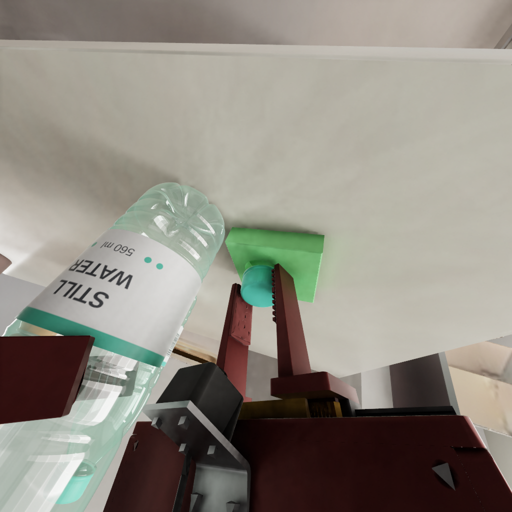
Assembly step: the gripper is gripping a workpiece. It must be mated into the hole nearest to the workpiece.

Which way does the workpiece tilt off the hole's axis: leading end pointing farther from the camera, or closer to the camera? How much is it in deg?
15° farther

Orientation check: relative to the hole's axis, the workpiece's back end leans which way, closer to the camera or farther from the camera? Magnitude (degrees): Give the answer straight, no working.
15° closer

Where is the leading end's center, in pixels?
[262, 279]

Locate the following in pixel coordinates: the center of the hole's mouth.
[264, 272]

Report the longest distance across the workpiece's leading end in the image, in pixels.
40

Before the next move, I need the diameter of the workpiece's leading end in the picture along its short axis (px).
27

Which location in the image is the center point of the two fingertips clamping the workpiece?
[261, 282]

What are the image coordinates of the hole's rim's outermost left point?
[244, 266]

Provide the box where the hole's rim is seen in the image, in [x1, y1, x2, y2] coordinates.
[244, 259, 284, 283]

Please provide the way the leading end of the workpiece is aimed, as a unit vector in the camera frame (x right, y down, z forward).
[0.10, -0.64, 0.76]

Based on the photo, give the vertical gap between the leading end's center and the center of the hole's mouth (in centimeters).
0.68

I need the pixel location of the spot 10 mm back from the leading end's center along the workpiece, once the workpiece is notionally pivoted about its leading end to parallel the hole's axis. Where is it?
[259, 289]

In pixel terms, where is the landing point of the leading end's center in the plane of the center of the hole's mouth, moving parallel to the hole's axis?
[264, 272]
